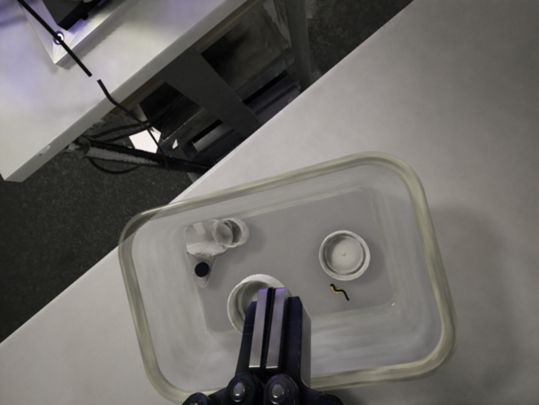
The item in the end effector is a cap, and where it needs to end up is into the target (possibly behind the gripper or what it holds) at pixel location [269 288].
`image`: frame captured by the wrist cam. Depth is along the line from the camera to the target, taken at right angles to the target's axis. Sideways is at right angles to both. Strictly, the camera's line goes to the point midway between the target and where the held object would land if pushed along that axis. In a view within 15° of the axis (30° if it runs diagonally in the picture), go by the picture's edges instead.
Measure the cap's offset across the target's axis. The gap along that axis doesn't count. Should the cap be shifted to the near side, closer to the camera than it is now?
Yes
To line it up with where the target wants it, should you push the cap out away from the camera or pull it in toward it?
Pull in
